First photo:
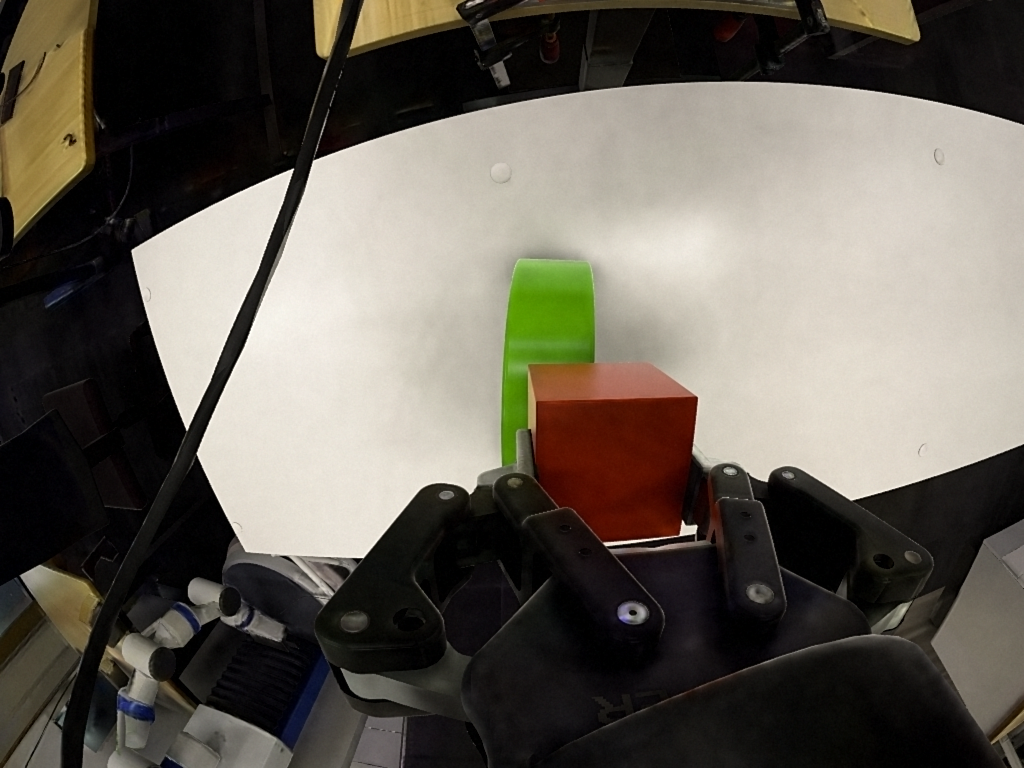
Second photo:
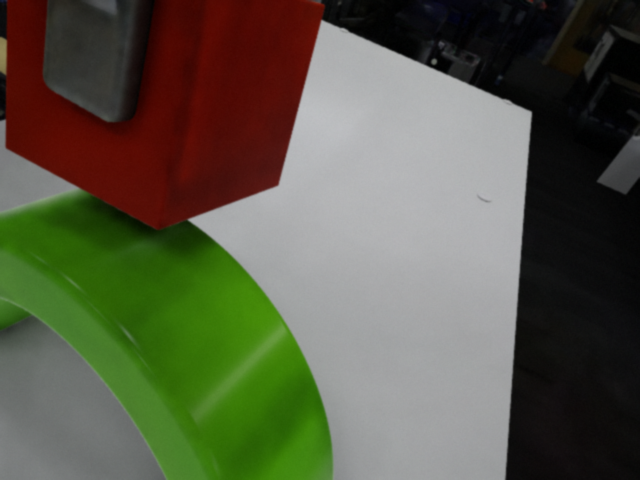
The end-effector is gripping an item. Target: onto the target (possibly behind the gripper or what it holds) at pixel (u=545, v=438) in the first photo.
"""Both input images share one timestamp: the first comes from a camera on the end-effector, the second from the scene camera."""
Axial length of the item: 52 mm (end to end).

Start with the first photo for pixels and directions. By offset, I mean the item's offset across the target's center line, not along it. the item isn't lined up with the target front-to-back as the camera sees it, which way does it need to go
back, away from the camera
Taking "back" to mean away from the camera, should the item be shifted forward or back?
back
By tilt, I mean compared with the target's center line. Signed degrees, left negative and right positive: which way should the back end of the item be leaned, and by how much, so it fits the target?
-7°
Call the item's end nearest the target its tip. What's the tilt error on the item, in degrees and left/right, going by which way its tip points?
7° left
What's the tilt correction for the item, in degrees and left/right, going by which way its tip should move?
7° right
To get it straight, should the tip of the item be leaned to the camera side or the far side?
Lean it 7° to the camera side.
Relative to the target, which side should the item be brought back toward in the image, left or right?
Left
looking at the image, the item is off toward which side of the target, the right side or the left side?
the right side
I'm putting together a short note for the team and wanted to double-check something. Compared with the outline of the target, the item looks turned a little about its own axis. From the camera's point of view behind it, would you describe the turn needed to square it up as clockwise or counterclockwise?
Clockwise
